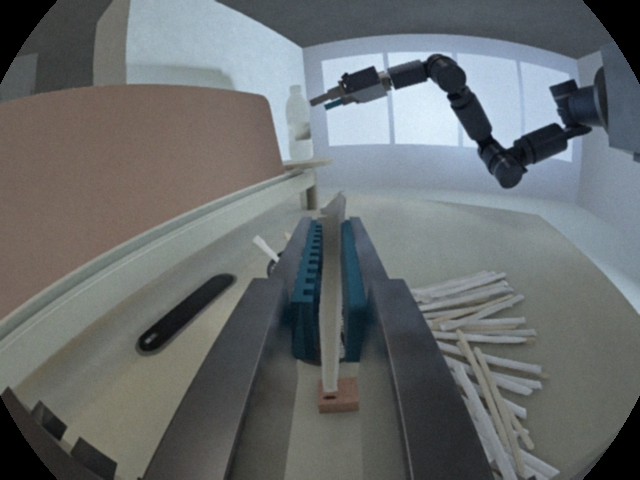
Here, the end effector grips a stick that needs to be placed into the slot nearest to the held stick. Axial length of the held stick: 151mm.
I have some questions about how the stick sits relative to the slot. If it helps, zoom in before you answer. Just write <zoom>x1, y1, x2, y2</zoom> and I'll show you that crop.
<zoom>270, 330, 370, 430</zoom>
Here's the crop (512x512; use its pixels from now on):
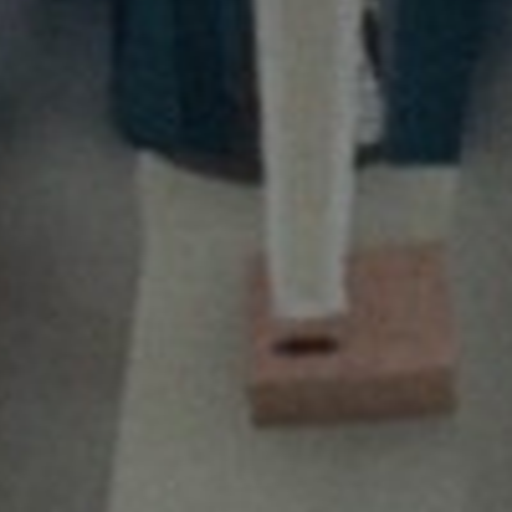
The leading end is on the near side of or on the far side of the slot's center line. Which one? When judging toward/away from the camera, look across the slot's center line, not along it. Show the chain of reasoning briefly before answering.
Leading end at (308, 312), slot at (305, 346)
Gap along the axis ≈ 18.2 mm
Pushed straight in, it lands at (315, 370)
Its miss has a component of 24.6 px to the near side
Scale that way ≈ 5.2 px/mm
Offset = 24.6 / 5.2 = 4.7 mm
Answer: near side
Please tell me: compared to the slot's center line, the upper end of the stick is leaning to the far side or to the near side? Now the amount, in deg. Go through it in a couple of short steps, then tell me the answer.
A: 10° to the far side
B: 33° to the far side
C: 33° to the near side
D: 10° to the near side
If it were straight, the stick would be seen about 32° from end-on
It's seen about 22° from end-on
Its upper end leans 32 - 22 = 10° to the near side, so its leading end points to the far side
Answer: D
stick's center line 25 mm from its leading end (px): (309, 243)
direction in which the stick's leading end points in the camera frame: [0.03, 0.84, 0.54]
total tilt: 10°
